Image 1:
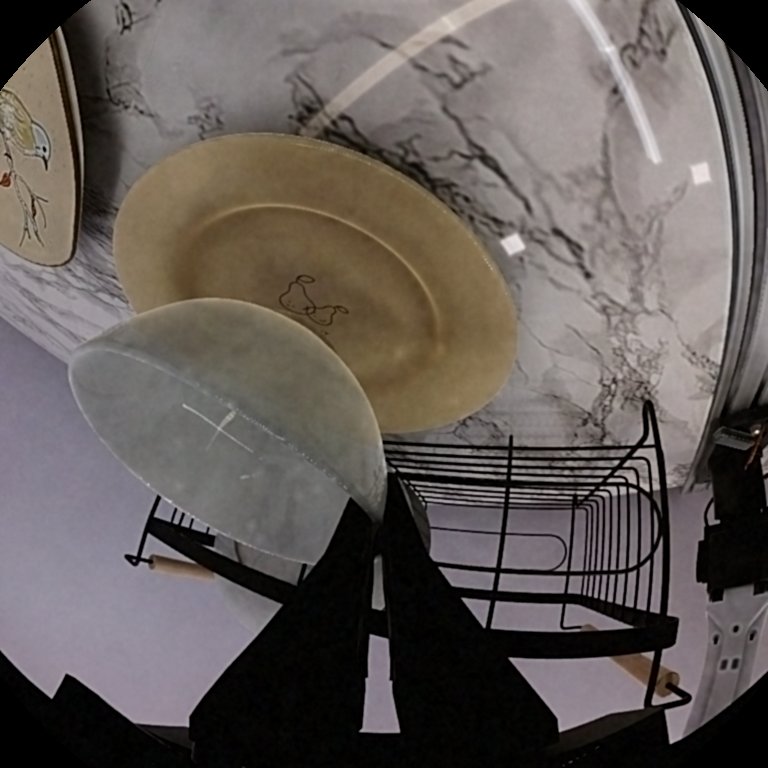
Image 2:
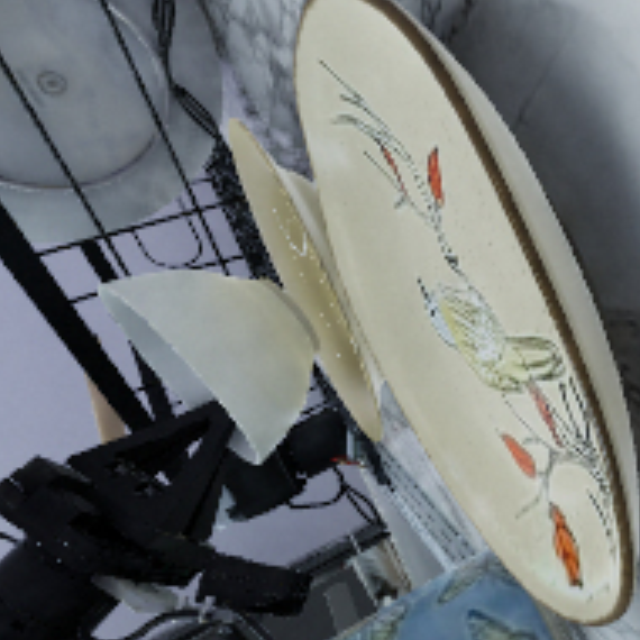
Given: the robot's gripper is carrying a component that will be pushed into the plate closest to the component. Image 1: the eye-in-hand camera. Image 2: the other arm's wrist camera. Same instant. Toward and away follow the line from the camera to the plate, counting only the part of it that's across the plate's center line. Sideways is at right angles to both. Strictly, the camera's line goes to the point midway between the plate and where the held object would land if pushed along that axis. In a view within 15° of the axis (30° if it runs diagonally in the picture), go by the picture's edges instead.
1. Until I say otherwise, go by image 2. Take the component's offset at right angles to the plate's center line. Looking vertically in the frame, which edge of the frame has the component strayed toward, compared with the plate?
The bottom edge

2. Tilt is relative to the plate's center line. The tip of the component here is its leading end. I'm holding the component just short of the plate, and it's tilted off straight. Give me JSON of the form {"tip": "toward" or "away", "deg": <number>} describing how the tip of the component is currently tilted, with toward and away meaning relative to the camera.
{"tip": "away", "deg": 12}

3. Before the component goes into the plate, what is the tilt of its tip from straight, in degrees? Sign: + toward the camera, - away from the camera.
-12°

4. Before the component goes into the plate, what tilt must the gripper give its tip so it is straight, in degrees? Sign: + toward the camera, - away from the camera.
+12°

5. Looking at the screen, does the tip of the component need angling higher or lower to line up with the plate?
Lower

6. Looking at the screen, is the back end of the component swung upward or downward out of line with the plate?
downward

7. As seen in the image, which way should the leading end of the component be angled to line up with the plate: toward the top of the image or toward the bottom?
bottom

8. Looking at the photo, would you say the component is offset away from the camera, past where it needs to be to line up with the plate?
No

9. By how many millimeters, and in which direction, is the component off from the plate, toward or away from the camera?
1.5 mm toward the camera
